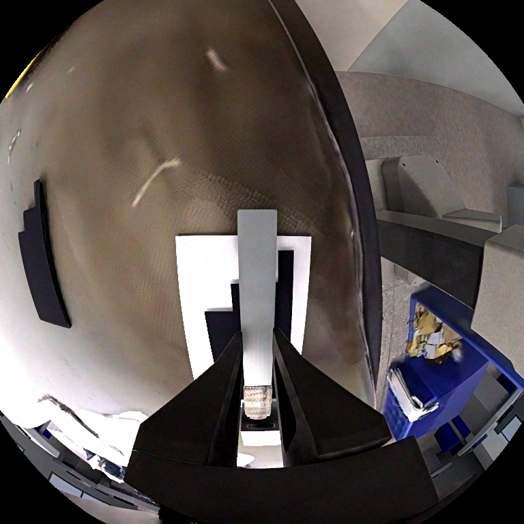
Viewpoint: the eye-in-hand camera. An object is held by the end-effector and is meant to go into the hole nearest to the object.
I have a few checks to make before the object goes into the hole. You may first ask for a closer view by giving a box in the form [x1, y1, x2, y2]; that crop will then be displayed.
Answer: [210, 360, 310, 460]
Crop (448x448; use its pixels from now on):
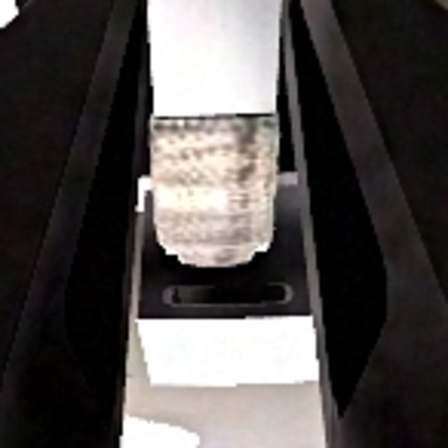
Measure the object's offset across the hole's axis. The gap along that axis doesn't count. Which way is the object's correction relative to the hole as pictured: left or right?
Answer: Right
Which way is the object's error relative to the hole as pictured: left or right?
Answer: Left
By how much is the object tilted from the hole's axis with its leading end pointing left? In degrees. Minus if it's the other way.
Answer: +2
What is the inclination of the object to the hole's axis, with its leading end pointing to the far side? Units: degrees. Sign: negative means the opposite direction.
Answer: 0
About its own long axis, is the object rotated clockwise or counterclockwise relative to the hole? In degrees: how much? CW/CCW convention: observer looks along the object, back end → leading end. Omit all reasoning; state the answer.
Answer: 2 degrees counterclockwise
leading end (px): [215, 261]
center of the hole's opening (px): [227, 295]
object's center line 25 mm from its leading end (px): [214, 185]
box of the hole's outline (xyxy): [169, 284, 286, 304]
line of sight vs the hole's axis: 29 degrees
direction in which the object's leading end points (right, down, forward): [-0.01, 0.96, 0.29]
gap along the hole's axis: 16.3 mm
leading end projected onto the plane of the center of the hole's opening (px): [218, 302]
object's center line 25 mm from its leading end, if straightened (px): [210, 185]
